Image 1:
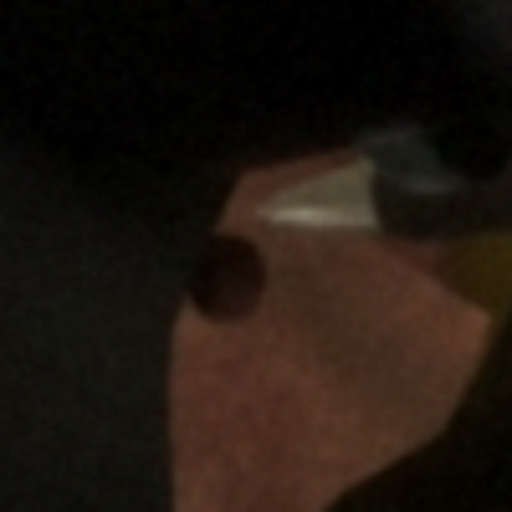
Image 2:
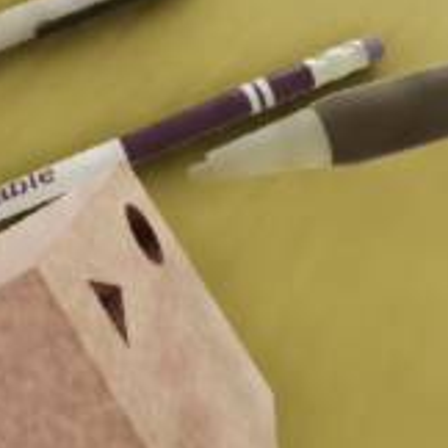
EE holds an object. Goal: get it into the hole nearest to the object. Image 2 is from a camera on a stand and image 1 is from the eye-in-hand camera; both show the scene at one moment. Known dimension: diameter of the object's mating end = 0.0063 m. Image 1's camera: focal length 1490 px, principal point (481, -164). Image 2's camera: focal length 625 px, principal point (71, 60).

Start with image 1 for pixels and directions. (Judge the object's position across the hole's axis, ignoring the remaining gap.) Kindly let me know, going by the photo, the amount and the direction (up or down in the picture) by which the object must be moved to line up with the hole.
Down, 6.0 mm

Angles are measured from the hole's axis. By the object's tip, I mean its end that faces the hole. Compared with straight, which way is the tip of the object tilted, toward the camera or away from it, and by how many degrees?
Toward the camera, 18°
